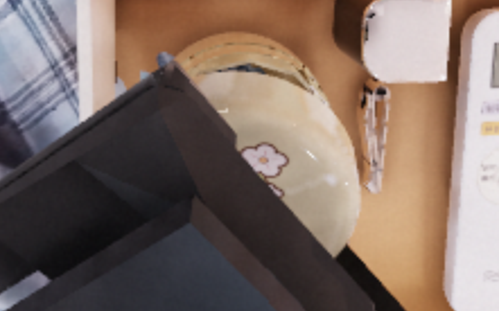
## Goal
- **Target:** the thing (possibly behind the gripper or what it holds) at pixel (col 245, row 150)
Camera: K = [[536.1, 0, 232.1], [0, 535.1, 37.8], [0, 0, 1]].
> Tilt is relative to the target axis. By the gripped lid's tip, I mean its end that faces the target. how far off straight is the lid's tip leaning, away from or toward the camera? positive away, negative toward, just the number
-12°

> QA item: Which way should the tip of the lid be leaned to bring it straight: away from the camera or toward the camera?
The tip should be leaned 12° away from the camera.

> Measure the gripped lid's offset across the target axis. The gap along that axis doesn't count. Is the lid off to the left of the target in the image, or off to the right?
It's off to the left.

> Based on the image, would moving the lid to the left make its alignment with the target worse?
Yes

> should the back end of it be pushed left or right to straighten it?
right

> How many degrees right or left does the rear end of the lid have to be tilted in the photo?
14° right.

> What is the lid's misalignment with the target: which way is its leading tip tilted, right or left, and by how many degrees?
Right, 14 degrees

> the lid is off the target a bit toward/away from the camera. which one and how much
toward, 3.1 mm
